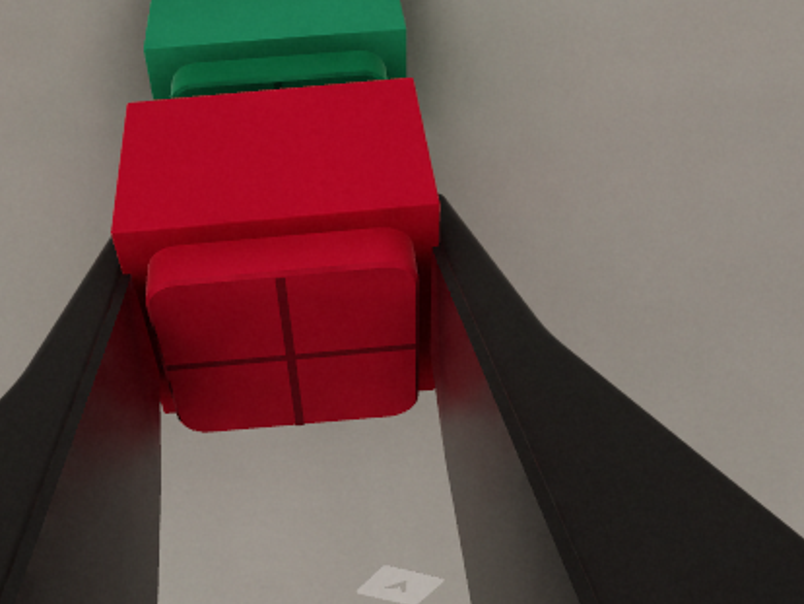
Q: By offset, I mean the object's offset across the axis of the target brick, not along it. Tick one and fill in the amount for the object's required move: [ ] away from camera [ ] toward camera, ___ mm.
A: Away from camera, 0.9 mm

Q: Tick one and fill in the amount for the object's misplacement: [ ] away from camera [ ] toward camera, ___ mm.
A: Toward camera, 0.9 mm

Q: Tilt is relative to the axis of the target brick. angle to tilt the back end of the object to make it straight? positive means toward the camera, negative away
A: +4°

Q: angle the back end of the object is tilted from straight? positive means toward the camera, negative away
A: -4°
